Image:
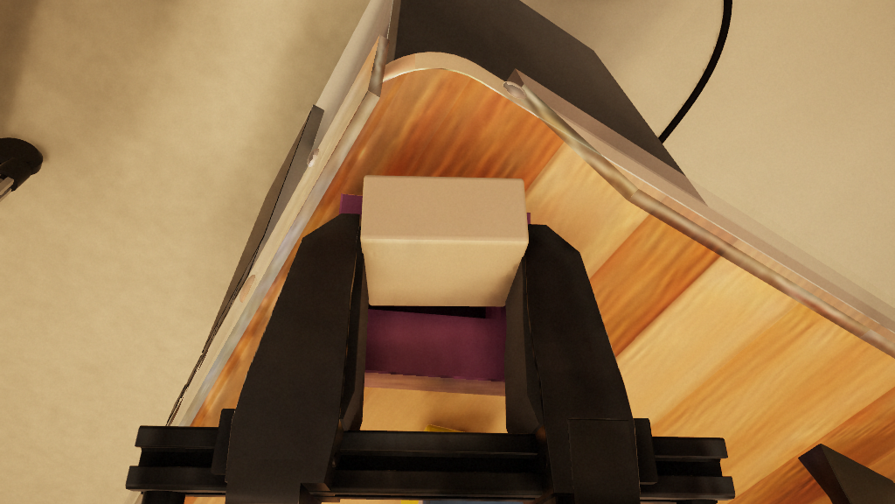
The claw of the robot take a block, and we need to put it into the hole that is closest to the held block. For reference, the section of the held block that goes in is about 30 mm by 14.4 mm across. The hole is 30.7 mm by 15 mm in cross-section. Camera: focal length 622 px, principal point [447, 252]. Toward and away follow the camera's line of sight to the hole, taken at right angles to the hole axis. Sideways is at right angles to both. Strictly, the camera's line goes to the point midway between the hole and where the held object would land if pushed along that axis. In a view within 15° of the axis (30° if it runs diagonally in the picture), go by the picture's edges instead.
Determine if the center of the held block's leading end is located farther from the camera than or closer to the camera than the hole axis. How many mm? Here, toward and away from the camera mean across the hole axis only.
farther, 0.2 mm
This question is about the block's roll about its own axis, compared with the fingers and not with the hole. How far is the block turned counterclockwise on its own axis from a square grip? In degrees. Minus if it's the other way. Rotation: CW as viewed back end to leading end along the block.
+1
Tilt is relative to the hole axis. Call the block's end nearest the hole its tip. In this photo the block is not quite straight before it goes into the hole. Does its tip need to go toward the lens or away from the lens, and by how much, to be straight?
Away from the lens, 5°
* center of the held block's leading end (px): [437, 278]
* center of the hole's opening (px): [435, 282]
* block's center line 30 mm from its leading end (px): [445, 210]
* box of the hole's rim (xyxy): [365, 245, 501, 319]
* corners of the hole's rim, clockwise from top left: [371, 245], [501, 257], [500, 319], [365, 308]
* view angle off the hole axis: 19°
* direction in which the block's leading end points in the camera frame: [-0.06, 0.45, 0.89]
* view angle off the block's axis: 24°
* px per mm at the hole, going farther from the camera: 4.2
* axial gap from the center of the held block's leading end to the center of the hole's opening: 2.7 mm
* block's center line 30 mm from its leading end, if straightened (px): [457, 227]
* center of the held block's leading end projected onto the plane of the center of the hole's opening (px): [435, 281]
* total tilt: 8°
